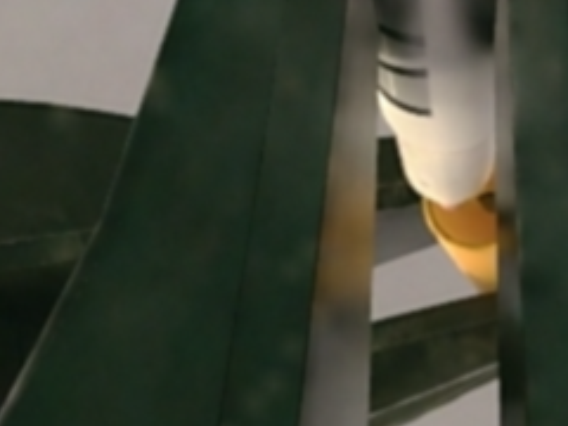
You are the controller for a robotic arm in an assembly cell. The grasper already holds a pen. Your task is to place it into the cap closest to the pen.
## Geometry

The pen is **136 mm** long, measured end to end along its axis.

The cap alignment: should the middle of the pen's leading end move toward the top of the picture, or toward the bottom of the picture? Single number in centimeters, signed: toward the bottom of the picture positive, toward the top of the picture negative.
-0.04

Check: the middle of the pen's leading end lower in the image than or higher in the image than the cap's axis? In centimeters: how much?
0.04 cm lower

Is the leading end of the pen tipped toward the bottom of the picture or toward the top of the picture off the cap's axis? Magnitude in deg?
1 deg down

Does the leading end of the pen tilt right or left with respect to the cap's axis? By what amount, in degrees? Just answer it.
8 deg left
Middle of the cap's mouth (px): (475, 198)
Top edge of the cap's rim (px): (473, 153)
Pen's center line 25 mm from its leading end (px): (446, 131)
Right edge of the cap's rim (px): (521, 196)
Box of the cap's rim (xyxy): [430, 153, 520, 243]
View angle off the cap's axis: 14 deg

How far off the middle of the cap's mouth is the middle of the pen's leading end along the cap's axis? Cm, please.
Hard to tell from nearly end-on: roughly 0.00 to 1.30 cm. A look from the side would help.
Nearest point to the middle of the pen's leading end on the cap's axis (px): (474, 195)
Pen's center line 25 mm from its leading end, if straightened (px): (407, 139)
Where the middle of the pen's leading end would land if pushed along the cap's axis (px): (452, 203)
